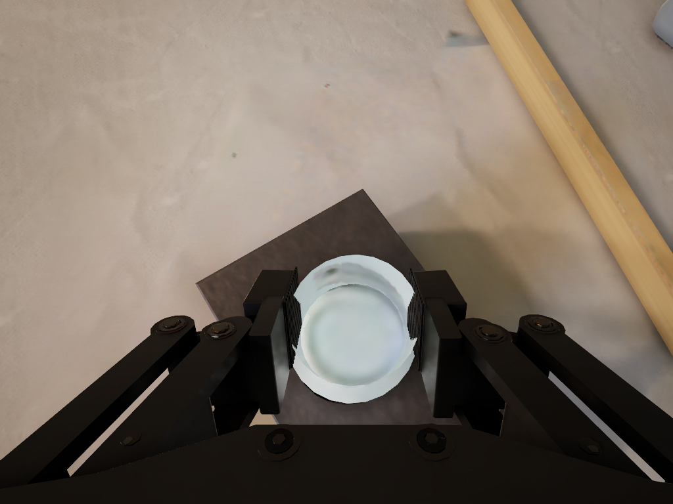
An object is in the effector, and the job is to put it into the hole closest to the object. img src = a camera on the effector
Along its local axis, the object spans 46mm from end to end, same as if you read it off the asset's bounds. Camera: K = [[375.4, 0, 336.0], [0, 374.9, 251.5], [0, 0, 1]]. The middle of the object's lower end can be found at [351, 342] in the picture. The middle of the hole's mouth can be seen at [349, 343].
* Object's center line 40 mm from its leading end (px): [351, 323]
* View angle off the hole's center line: 10.0 deg
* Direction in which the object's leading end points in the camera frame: [0.04, 0.34, 0.94]
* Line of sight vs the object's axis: 6.5 deg
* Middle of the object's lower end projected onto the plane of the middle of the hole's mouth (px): [350, 343]

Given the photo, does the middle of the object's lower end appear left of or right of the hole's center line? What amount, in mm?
Right, 0.3 mm

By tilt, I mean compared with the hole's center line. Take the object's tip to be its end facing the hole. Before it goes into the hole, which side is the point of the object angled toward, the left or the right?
It's angled toward the right.

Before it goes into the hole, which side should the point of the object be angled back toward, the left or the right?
It should be angled back toward the left.
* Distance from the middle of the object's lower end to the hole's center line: 0.3 mm
